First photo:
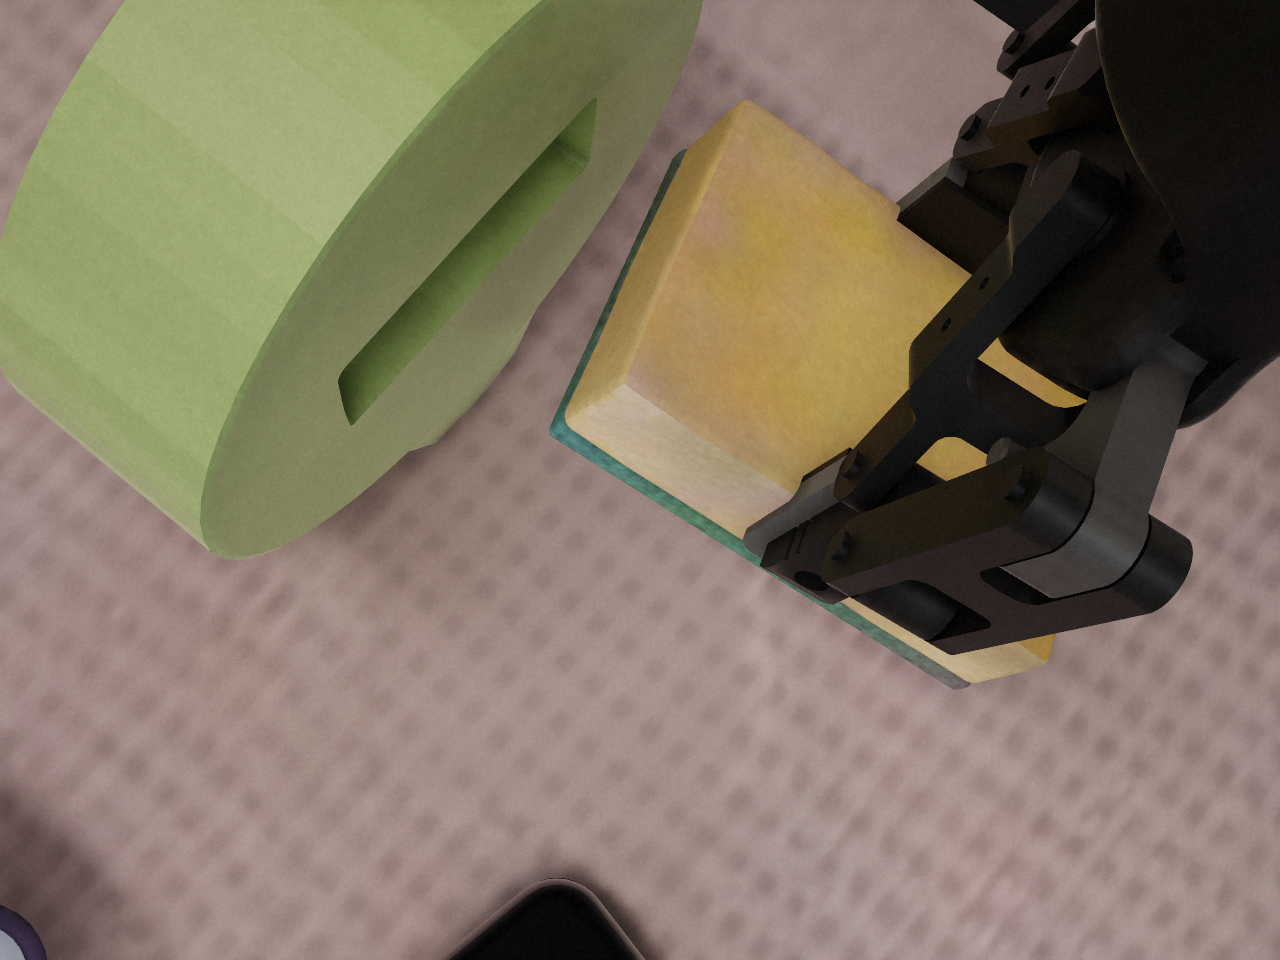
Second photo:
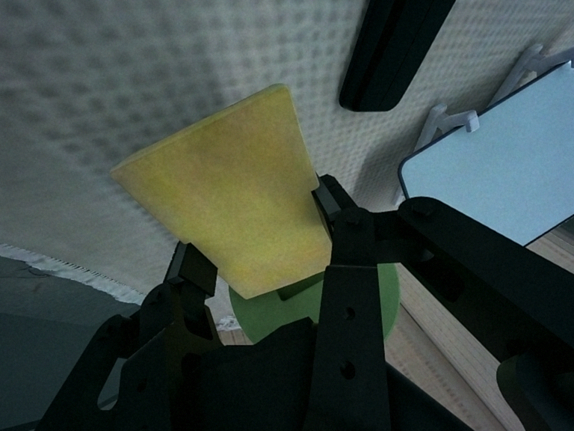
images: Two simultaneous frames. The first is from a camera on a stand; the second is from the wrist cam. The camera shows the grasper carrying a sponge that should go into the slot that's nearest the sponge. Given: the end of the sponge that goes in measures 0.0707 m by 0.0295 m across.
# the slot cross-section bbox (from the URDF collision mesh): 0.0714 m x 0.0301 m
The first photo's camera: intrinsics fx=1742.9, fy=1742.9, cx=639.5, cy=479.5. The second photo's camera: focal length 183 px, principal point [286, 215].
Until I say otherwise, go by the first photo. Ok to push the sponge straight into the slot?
Not yet. Swing the sponge's rear end 4° down in the image and 24° toward the camera, pivoting on its leading end. Roll it 15° counterclockwise, as seen from its rear end. Shift the sponge 20.3 mm down in the image and 5.6 mm toward the camera. Then slide it straight in.
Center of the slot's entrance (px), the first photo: [471, 262]
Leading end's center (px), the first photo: [645, 258]
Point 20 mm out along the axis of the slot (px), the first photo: [556, 329]
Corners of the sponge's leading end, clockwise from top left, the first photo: [670, 154], [747, 88], [616, 381], [541, 432]
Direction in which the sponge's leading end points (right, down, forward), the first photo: [-0.81, -0.51, -0.30]
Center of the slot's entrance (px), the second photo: [311, 264]
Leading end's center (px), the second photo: [290, 266]
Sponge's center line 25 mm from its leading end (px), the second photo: [276, 244]
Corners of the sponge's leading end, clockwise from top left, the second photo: [246, 267], [329, 234], [344, 265], [245, 302]
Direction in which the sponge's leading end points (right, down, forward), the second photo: [0.36, 0.72, 0.59]
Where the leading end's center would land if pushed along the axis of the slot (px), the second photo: [290, 277]
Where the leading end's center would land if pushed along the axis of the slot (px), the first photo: [545, 179]
